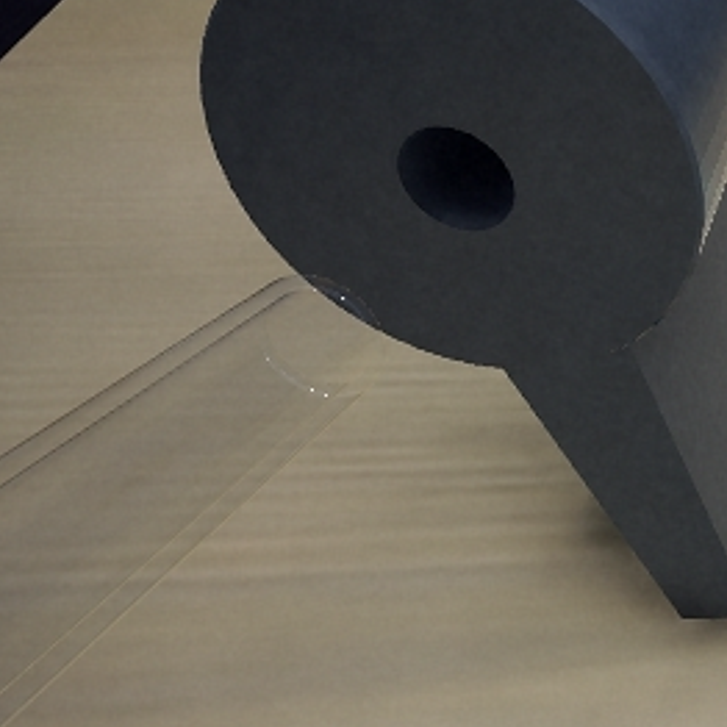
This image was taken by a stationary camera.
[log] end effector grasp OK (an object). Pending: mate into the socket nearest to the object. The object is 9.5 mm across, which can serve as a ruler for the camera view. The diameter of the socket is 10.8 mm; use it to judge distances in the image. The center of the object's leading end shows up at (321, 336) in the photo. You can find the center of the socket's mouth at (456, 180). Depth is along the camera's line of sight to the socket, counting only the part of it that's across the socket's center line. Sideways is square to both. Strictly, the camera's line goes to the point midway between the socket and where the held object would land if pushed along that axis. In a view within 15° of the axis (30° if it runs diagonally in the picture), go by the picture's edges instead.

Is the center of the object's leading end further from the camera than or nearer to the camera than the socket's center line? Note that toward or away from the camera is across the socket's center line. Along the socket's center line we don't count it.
nearer
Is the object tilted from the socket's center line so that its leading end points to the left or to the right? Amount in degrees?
9 degrees right
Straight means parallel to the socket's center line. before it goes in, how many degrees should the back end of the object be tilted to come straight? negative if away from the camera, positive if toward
-11°
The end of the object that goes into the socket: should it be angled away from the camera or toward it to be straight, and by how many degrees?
Toward the camera, 11°
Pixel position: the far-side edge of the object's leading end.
(288, 377)
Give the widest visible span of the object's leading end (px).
145
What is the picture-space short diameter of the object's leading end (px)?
109
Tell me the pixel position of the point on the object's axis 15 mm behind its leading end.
(190, 437)
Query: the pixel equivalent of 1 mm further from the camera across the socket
8.4
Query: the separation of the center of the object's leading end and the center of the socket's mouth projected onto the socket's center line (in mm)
28.4
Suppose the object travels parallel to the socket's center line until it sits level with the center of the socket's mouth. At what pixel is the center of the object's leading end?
(466, 145)
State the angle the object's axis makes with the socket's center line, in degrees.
14
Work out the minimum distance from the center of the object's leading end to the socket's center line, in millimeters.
4.1
